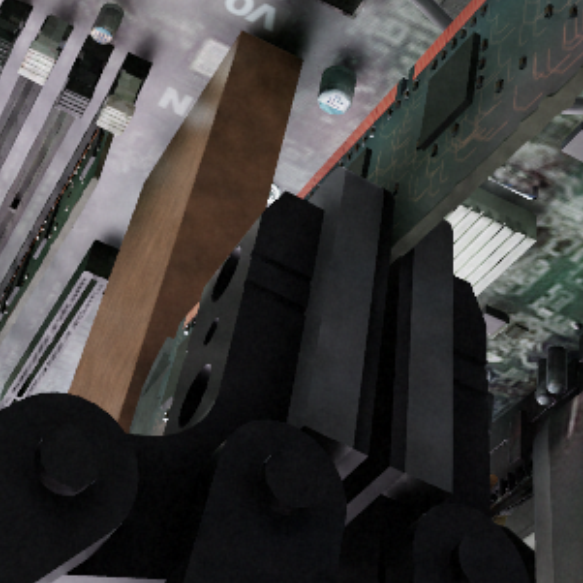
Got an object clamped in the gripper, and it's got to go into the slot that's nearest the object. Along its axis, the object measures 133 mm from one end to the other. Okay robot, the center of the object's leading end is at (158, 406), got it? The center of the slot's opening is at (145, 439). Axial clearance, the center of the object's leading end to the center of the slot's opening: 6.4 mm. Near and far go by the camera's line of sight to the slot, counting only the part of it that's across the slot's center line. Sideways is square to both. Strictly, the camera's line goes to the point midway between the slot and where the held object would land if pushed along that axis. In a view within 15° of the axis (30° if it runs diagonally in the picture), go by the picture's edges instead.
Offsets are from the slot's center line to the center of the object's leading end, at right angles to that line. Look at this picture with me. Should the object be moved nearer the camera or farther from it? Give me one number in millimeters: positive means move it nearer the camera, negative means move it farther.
+2 mm
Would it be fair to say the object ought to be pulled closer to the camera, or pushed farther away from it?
pulled
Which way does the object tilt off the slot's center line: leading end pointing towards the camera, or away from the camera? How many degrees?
away, 1 degree
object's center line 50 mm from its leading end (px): (306, 255)
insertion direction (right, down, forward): [-0.44, 0.63, 0.64]
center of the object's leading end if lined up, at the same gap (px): (159, 422)
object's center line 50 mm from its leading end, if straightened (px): (297, 240)
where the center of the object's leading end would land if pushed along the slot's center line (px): (143, 423)
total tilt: 3 degrees
